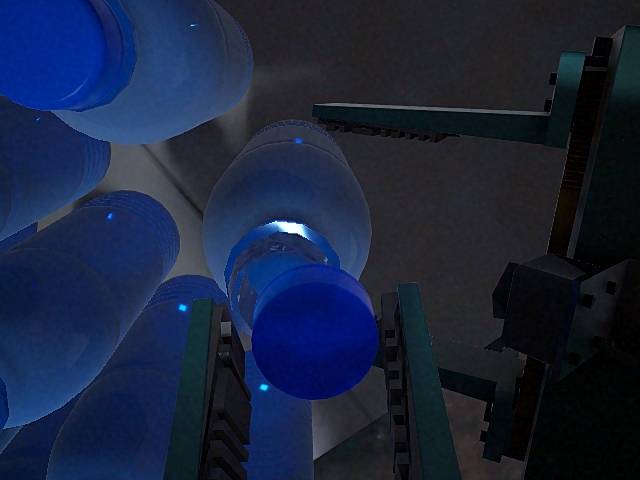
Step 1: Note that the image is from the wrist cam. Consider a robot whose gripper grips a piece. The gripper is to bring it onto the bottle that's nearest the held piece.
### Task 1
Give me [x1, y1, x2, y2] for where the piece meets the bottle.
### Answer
[130, 190, 390, 450]
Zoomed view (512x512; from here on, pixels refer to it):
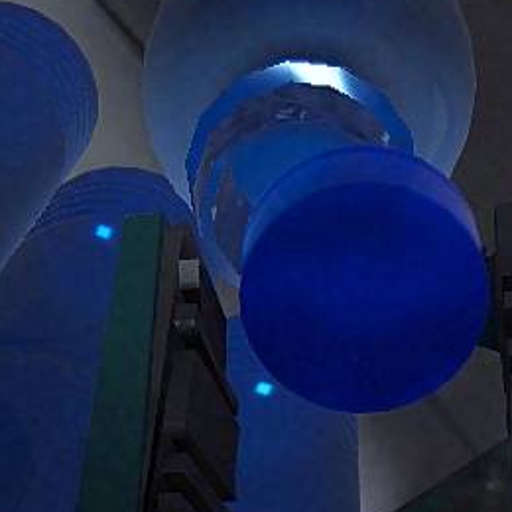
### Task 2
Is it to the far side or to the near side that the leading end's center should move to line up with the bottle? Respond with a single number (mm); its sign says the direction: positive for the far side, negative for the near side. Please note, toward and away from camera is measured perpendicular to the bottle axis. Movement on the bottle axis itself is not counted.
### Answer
-4.6
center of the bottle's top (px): [298, 216]
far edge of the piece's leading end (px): [357, 363]
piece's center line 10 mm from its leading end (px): [364, 292]
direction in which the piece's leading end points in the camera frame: [-0.04, -0.28, 0.96]
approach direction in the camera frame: [-0.03, -0.27, 0.96]
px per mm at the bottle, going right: 8.2
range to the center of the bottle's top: 13.9 cm
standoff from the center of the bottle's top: 1.0 mm
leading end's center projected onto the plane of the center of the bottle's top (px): [361, 253]
